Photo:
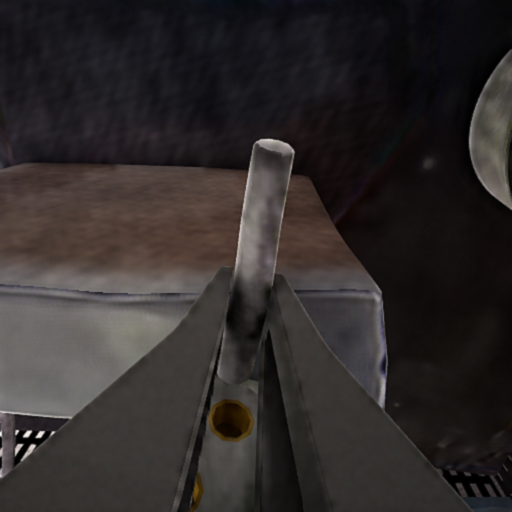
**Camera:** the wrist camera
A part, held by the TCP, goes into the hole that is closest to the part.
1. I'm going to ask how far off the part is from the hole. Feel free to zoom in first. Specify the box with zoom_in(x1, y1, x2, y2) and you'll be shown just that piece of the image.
zoom_in(130, 240, 350, 460)
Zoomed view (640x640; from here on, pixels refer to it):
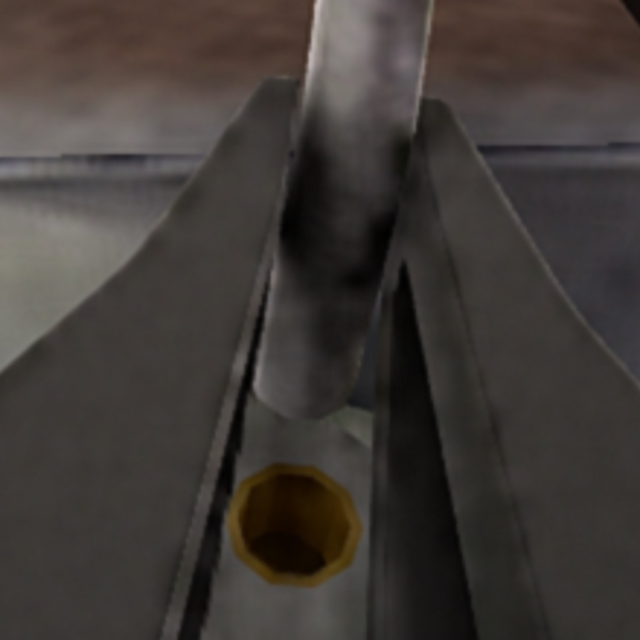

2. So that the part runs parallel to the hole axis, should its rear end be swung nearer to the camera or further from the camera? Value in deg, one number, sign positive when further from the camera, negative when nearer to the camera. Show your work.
Leading end at [301, 379]
30 mm back along its center line: [340, 185]
If it were straight, that would be at [343, 187]
The difference has a component of 0.8 px further from the camera
At about 7.68 px/mm, that's 0.8 / 7.68 = 0.1 mm
Its rear end leans asin(0.1 / 30) = 0° that way
Answer: 0

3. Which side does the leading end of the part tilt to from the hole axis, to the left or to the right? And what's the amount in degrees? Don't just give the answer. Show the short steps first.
Leading end at [301, 379]
30 mm back along its center line: [340, 185]
If it were straight, that would be at [343, 187]
The difference has a component of 2.7 px to the left
At about 10.84 px/mm, that's 2.7 / 10.84 = 0.2 mm
Its rear end leans asin(0.2 / 30) = 0° that way
Answer: 0°

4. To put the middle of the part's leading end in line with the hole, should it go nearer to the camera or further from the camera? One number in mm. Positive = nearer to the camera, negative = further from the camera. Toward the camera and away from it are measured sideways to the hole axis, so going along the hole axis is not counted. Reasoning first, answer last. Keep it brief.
Leading end at [301, 379], hole at [294, 522]
Gap along the axis ≈ 15.4 mm
Pushed straight in, it lands at [284, 456]
Its miss has a component of 62.1 px further from the camera
Scale that way ≈ 8.18 px/mm
Offset = 62.1 / 8.18 = 7.6 mm
Answer: 7.6

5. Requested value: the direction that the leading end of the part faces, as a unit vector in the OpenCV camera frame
[-0.16, 0.79, 0.60]

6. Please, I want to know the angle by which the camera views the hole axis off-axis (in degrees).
28

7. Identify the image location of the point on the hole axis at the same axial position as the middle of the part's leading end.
[312, 446]
